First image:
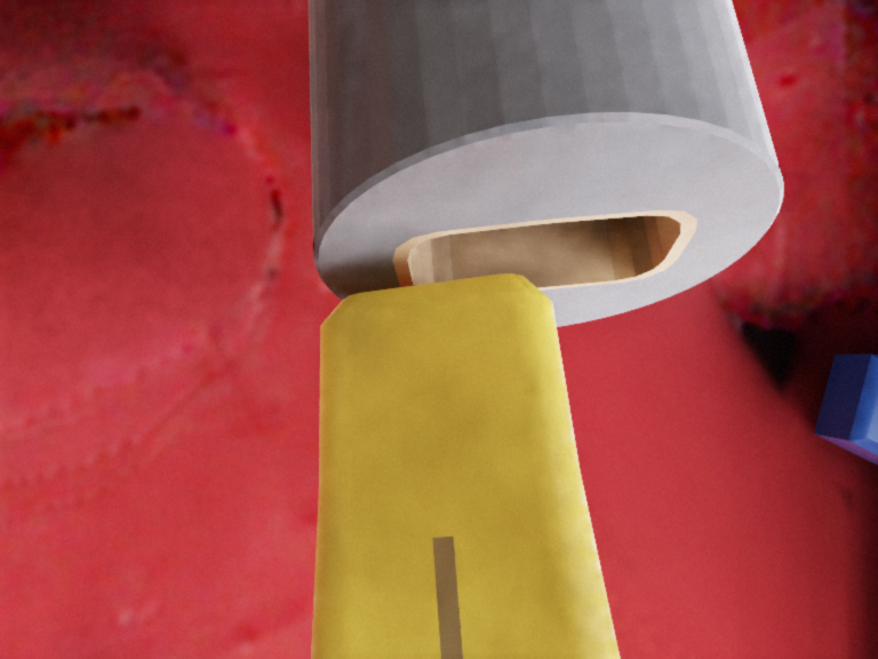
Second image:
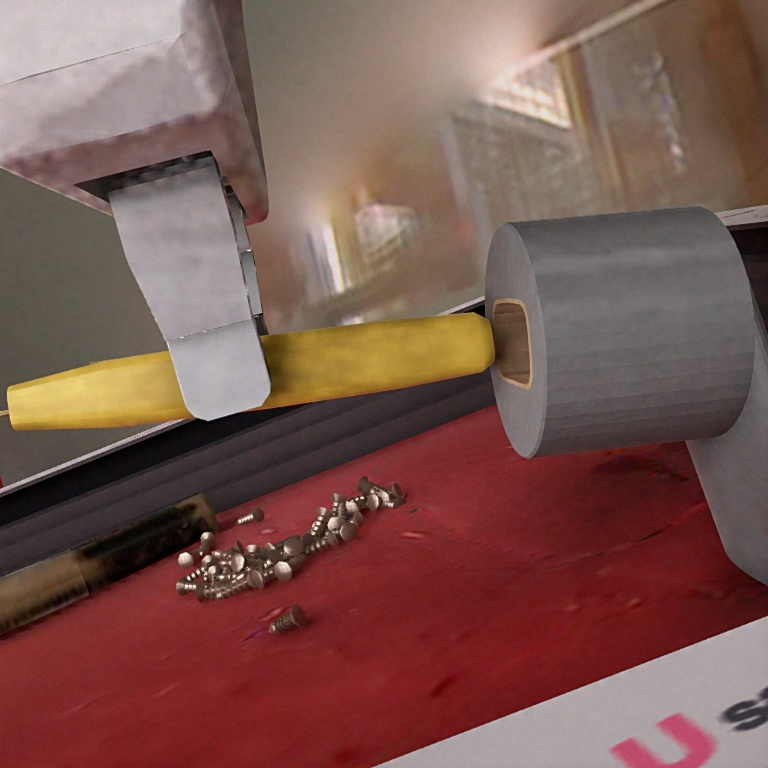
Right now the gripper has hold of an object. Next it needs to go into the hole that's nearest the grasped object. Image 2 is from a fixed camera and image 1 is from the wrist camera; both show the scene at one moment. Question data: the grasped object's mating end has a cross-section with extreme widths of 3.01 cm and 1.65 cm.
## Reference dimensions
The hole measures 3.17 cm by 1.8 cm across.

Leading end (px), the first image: [436, 297]
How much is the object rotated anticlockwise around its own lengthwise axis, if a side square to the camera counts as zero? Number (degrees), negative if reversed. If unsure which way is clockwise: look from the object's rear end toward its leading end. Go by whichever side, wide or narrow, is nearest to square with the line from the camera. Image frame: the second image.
2
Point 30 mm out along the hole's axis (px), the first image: [577, 515]
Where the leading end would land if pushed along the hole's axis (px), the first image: [434, 271]
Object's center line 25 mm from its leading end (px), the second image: [383, 357]
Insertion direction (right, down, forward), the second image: [0.99, -0.10, 0.09]
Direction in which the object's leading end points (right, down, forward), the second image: [0.99, -0.15, 0.08]
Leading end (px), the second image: [484, 342]
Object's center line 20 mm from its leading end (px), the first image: [449, 465]
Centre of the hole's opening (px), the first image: [540, 259]
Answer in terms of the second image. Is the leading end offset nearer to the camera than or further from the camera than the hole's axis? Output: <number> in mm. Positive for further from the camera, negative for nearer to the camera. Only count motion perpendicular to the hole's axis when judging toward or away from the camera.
12.9
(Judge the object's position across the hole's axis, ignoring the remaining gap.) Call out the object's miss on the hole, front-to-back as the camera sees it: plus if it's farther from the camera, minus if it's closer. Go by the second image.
+12.9 mm
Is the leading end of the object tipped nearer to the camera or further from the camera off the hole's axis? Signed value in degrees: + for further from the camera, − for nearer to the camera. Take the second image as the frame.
-1
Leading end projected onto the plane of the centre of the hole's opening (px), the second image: [498, 341]
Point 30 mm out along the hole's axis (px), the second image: [381, 354]
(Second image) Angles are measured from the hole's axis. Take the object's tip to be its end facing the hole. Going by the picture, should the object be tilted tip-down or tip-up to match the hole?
tip-down
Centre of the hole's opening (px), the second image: [510, 341]
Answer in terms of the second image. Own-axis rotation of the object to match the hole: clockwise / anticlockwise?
Clockwise
